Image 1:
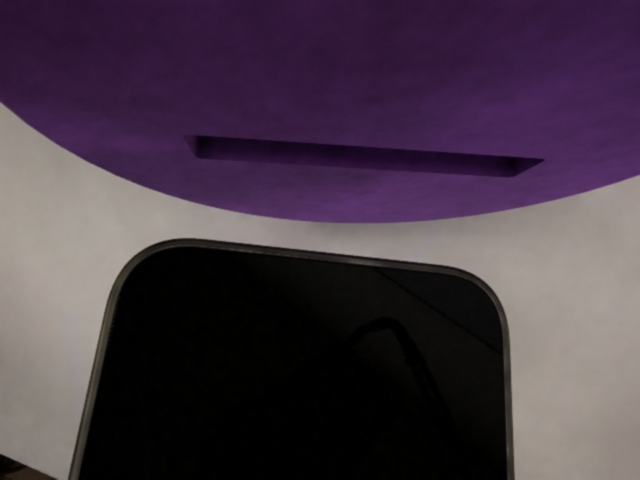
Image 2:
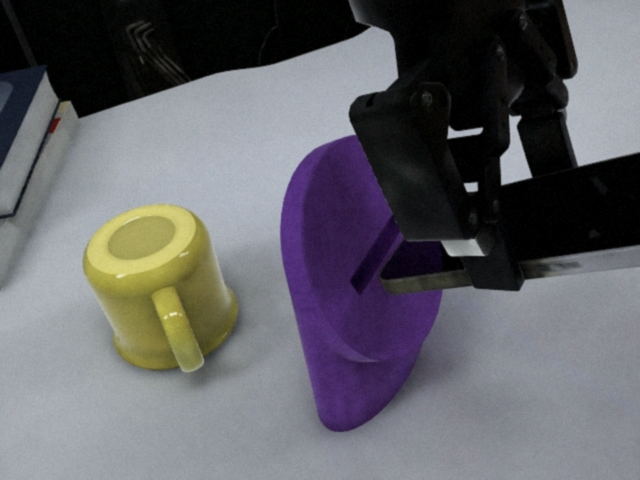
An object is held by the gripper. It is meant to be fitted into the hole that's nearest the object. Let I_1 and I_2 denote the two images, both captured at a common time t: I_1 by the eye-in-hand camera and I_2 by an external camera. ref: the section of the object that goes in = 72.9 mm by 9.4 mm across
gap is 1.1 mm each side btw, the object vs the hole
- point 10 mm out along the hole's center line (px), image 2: [395, 242]
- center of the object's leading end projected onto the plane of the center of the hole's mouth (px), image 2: [373, 252]
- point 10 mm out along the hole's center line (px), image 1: [367, 203]
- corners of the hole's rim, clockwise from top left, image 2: [401, 200], [410, 215], [360, 296], [349, 280]
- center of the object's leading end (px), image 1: [323, 255]
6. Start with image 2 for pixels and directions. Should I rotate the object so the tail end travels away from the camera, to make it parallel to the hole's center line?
yes
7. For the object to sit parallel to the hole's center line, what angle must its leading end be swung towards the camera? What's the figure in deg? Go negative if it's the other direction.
5
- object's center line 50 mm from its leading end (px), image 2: [483, 232]
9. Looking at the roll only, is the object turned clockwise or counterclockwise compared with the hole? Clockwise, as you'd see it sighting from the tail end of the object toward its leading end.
clockwise
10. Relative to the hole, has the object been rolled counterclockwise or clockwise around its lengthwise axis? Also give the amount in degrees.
clockwise, 2°
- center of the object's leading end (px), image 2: [405, 247]
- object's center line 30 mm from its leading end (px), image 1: [309, 419]
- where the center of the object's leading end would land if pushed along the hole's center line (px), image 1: [326, 152]
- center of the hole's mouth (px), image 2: [382, 245]
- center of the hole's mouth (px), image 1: [367, 158]
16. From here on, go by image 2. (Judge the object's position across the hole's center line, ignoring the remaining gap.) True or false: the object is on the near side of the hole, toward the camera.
True
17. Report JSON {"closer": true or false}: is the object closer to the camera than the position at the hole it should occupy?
{"closer": true}
